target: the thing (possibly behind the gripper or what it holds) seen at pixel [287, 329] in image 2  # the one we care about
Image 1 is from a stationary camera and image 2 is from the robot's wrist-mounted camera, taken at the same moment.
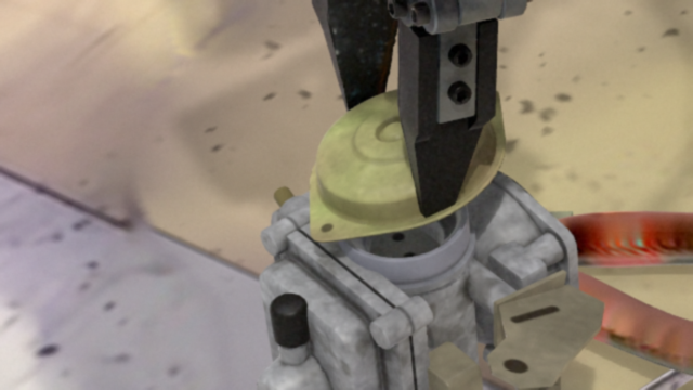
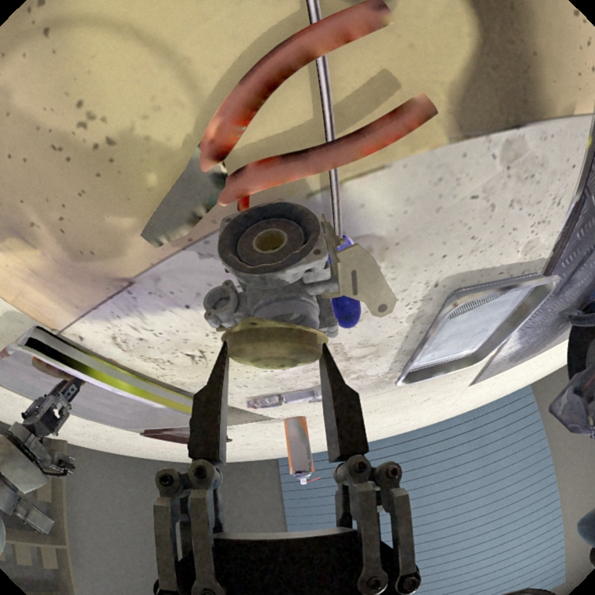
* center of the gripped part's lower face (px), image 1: (407, 164)
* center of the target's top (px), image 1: (401, 216)
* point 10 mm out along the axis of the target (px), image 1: (398, 186)
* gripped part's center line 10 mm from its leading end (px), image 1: (396, 134)
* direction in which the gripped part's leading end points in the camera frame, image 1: [0.29, 0.74, 0.61]
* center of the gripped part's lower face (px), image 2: (274, 341)
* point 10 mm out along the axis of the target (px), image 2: (289, 346)
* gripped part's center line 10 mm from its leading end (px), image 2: (274, 361)
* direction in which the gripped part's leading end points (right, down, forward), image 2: [-0.02, -0.90, 0.44]
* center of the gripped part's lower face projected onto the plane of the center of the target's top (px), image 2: (273, 324)
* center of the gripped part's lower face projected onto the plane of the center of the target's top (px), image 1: (409, 192)
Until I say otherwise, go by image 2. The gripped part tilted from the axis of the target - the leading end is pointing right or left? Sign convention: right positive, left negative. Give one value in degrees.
+6.1
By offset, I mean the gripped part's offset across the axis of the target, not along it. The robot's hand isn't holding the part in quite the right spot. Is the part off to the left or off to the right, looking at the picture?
It's off to the left.
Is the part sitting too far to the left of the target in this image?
Yes
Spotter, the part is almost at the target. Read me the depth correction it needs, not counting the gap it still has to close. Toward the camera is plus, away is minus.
-6.6 mm
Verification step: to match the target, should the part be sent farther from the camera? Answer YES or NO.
YES
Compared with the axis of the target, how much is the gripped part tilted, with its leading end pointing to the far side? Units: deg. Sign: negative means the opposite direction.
-9.5
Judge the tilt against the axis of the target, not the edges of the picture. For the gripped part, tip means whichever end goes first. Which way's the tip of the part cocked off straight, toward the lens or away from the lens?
Toward
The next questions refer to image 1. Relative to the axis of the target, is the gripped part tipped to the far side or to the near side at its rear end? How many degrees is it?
far side, 1.2°
